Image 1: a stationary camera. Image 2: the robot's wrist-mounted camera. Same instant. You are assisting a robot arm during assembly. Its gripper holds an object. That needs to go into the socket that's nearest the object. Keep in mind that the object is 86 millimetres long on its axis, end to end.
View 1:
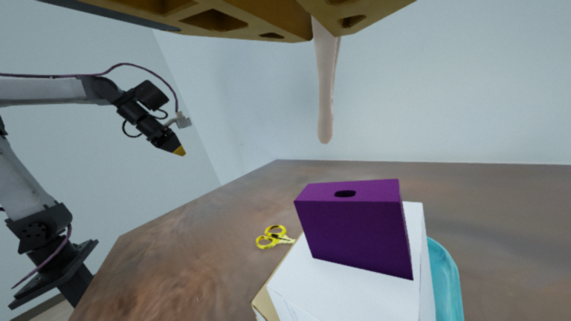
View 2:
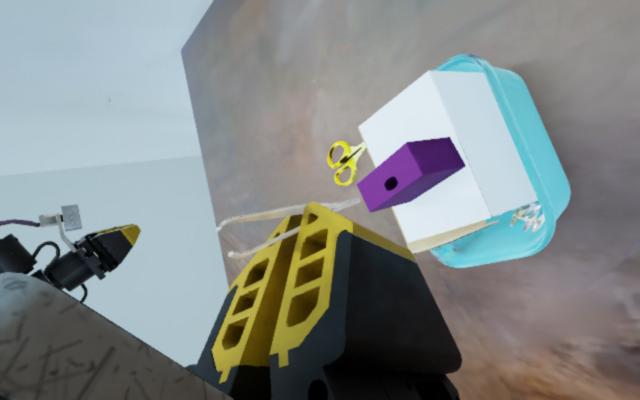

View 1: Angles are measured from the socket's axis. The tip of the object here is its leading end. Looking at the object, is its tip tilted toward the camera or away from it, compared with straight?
away
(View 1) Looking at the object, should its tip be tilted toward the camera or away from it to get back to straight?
toward
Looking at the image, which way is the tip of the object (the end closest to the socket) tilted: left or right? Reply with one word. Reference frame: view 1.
left
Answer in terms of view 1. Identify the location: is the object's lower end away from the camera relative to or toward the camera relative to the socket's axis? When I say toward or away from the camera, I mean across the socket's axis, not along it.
Toward
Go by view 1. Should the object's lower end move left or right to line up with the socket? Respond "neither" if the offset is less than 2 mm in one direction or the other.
Right
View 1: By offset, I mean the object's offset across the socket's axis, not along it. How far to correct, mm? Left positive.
-2.6 mm
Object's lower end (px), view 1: [324, 142]
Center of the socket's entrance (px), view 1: [344, 193]
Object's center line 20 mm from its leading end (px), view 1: [326, 89]
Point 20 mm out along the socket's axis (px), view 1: [334, 152]
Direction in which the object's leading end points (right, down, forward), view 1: [0.09, 0.86, 0.50]
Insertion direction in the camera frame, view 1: [0.31, 0.92, 0.23]
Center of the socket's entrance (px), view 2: [391, 183]
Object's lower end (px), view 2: [357, 200]
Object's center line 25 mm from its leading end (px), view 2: [331, 208]
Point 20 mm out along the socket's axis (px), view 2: [364, 189]
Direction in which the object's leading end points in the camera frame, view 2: [0.54, -0.14, 0.83]
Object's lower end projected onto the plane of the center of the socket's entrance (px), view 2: [393, 192]
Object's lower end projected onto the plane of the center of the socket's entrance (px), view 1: [339, 199]
